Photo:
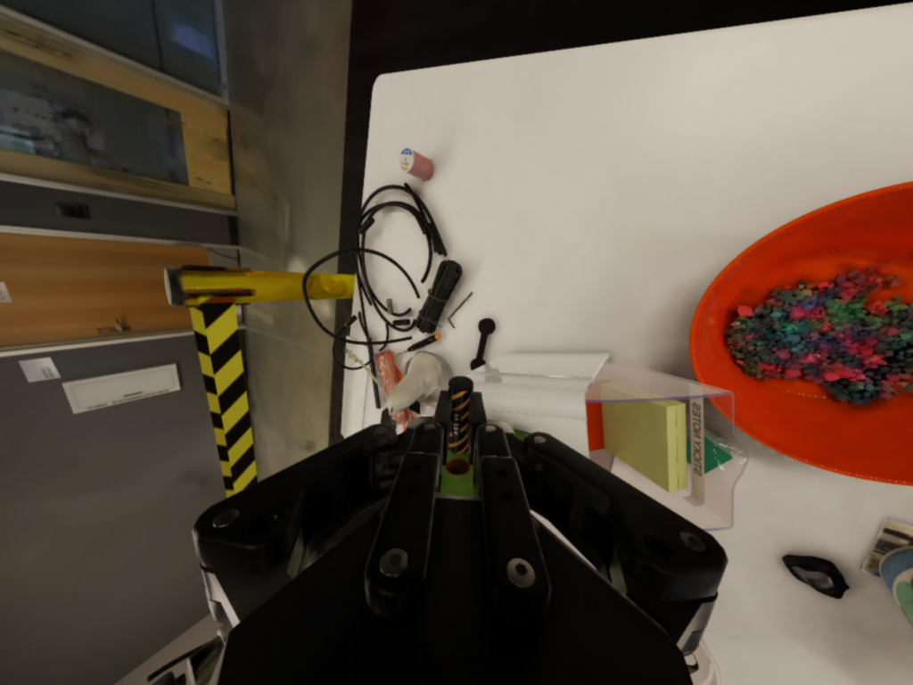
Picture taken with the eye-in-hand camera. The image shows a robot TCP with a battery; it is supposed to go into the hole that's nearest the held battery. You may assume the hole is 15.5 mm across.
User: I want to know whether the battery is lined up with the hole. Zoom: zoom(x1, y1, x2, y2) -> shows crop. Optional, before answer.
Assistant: zoom(370, 370, 530, 530)
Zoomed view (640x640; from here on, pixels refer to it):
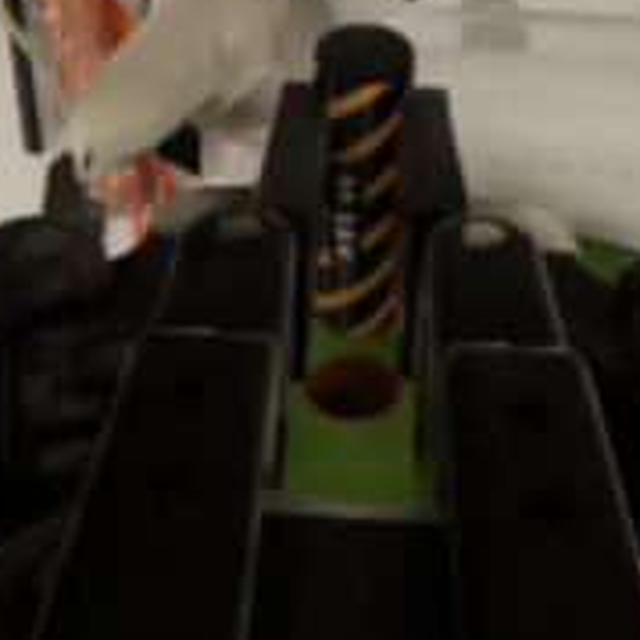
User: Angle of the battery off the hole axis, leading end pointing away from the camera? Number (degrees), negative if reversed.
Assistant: 12.8
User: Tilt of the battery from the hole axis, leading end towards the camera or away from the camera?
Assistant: away
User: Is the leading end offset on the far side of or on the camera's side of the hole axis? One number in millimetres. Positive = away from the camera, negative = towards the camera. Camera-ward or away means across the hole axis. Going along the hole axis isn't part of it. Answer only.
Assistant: -4.1
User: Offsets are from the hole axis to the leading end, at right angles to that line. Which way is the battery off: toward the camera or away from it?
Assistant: Toward the camera, 4.1 mm.
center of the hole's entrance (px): (351, 386)
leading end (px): (355, 308)
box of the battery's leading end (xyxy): [313, 275, 397, 342]
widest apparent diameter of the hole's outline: 92 px
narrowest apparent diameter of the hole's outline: 63 px
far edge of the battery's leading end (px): (356, 275)
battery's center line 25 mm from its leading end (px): (359, 187)
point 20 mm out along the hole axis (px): (355, 281)
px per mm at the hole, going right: 6.0
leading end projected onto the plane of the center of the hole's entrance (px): (352, 403)
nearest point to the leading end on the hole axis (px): (354, 292)
